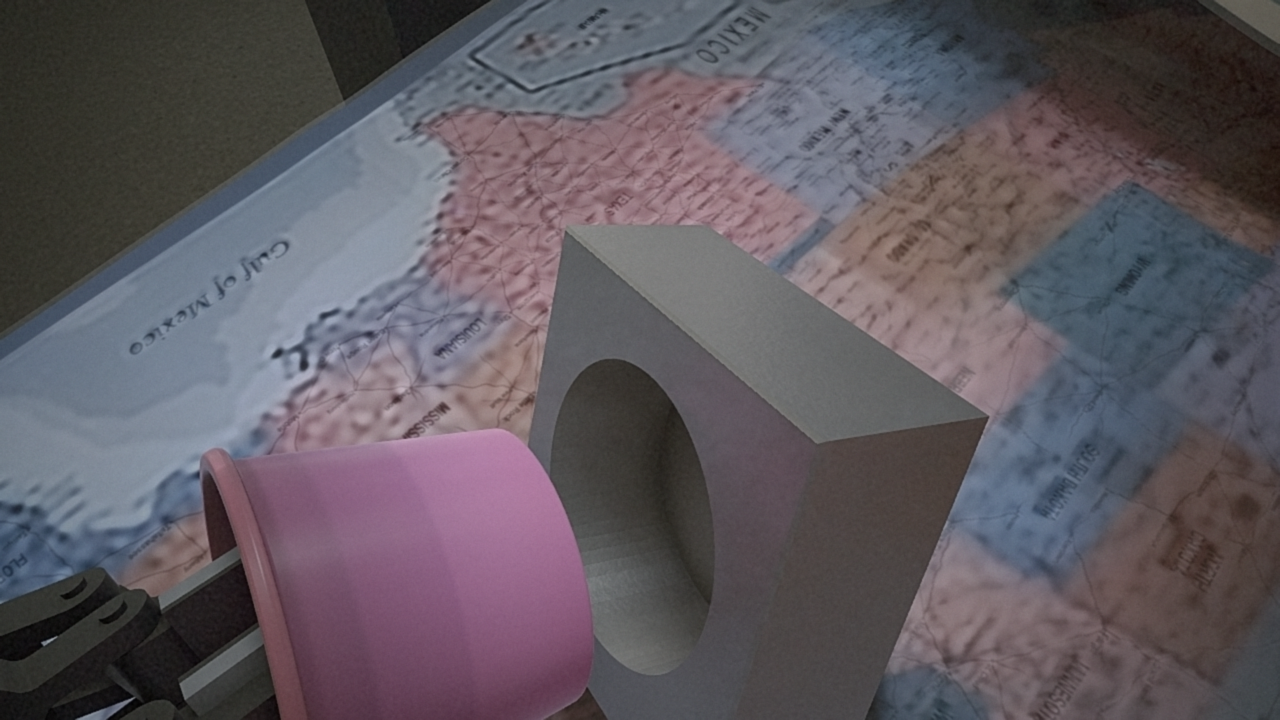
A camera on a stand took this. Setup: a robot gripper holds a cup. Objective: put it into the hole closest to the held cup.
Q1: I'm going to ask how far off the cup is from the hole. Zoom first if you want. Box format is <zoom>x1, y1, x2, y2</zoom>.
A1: <zoom>200, 10, 910, 720</zoom>
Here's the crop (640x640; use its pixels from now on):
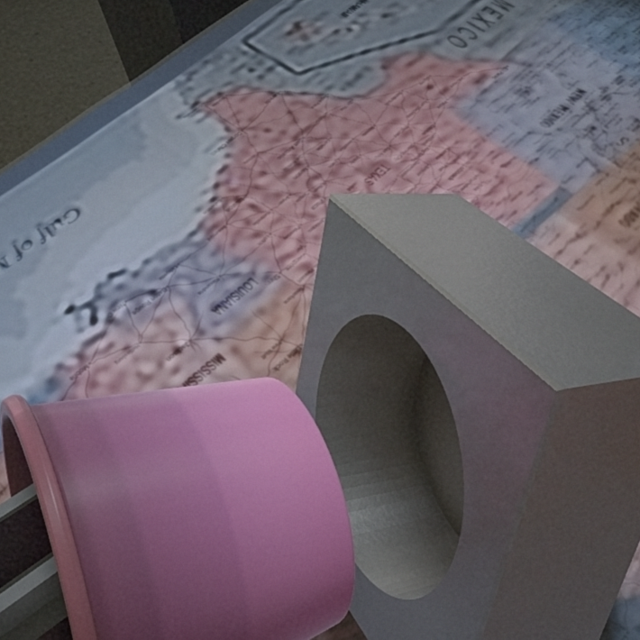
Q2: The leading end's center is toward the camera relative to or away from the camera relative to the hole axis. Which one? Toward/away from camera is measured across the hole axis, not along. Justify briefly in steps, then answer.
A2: Leading end at [294, 499], hole at [379, 455]
Gap along the axis ≈ 21.8 mm
Pushed straight in, it lands at [379, 482]
Its miss has a component of 5.2 px away from the camera
Scale that way ≈ 2.1 px/mm
Offset = 5.2 / 2.1 = 2.5 mm
Answer: Away
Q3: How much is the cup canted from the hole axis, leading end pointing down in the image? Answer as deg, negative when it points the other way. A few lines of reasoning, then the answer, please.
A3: Leading end at [294, 499]
30 mm back along its center line: [161, 542]
If it were straight, that would be at [160, 526]
The difference has a component of 16.2 px down in the image
At about 5.01 px/mm, that's 16.2 / 5.01 = 3.2 mm
Its back end leans asin(3.2 / 30) = 6° that way, so its leading end points up in the image
Answer: -6
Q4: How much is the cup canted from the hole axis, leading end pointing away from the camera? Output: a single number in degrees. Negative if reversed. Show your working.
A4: If it were straight, the cup would be seen about 66° from end-on
It's seen about 70° from end-on
Its back end leans 70 - 66 = 4° away from the camera, so its leading end points toward the camera
Answer: -4
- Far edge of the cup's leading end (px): [255, 504]
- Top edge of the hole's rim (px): [354, 318]
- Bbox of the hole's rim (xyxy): [315, 314, 463, 599]
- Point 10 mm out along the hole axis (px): [341, 461]
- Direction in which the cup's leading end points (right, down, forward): [0.85, -0.19, 0.49]
